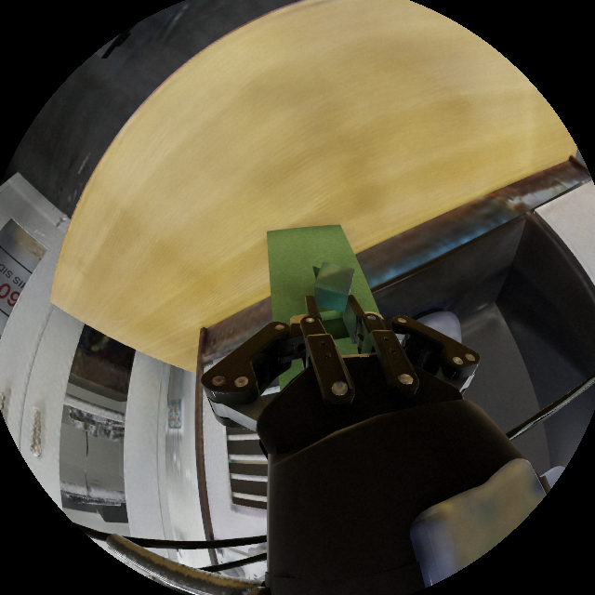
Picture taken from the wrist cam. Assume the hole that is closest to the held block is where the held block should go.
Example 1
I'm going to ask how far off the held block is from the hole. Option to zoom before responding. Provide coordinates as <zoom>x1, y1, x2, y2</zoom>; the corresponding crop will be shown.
<zoom>290, 240, 410, 360</zoom>
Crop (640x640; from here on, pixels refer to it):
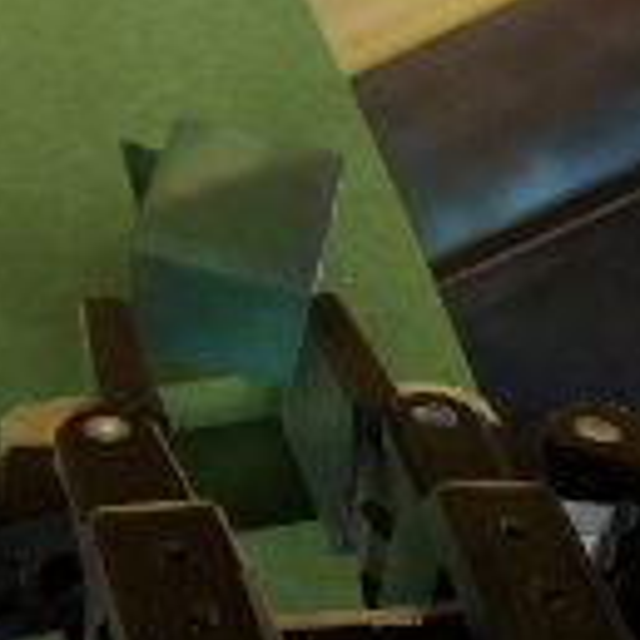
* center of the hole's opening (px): (241, 451)
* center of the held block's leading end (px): (228, 302)
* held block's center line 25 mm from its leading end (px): (241, 198)
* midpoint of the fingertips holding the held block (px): (205, 356)
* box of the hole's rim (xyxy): [139, 366, 348, 543]
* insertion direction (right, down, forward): [0.03, 0.60, 0.80]
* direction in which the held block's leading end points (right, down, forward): [0.06, 0.56, 0.83]
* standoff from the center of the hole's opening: 16 mm
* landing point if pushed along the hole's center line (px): (217, 362)
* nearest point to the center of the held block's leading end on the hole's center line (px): (255, 394)
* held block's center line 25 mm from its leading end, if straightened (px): (246, 192)

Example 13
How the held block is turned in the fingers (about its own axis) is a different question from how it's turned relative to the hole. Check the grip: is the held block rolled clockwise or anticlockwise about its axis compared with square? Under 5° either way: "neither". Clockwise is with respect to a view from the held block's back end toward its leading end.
clockwise

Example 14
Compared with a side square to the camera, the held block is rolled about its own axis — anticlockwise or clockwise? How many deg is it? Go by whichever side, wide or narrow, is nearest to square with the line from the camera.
clockwise, 8°

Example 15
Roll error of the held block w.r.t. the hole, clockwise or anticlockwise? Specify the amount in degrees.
clockwise, 28°

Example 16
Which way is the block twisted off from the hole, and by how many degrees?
Clockwise, 28°

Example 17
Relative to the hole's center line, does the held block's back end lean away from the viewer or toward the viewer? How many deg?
toward, 3°

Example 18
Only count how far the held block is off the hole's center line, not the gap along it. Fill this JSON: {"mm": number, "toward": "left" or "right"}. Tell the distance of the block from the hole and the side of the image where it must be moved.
{"mm": 7, "toward": "right"}

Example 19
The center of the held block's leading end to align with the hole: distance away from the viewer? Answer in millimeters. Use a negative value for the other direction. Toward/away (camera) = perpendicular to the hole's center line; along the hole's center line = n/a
-16

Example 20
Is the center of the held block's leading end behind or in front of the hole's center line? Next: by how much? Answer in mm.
behind, 16 mm

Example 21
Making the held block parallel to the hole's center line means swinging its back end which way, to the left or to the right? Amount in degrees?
right, 1°
